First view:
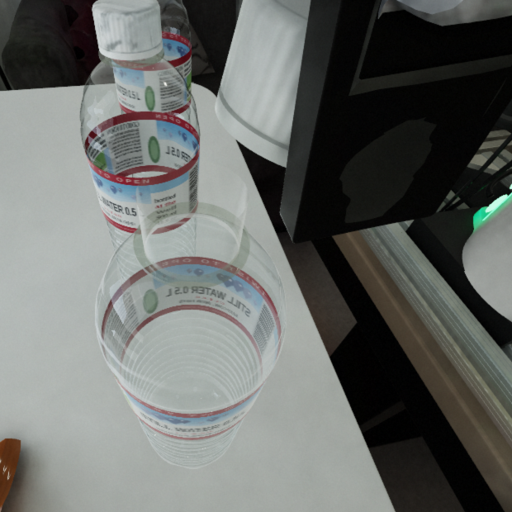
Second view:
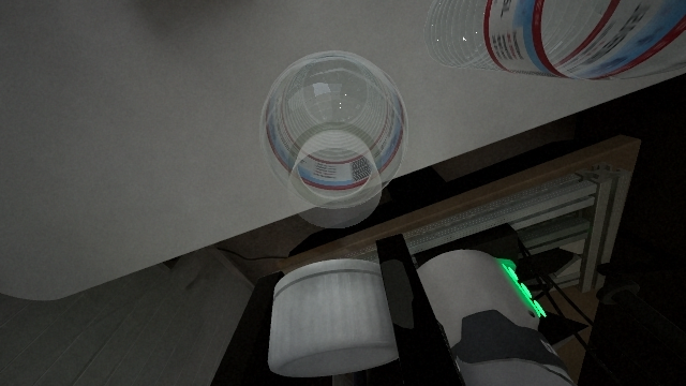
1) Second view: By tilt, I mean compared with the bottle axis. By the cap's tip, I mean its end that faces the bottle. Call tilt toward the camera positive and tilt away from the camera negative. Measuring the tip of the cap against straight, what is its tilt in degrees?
+11°
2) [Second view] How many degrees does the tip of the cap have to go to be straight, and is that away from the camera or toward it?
11°, away from the camera
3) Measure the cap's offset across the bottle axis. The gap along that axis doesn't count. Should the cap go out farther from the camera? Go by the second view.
No
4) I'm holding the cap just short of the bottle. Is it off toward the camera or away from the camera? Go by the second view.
It's off away from the camera.
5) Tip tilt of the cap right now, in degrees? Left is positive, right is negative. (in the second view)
+5°
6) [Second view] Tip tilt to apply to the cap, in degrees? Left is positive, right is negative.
-5°
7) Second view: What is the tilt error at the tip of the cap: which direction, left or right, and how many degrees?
Left, 5°
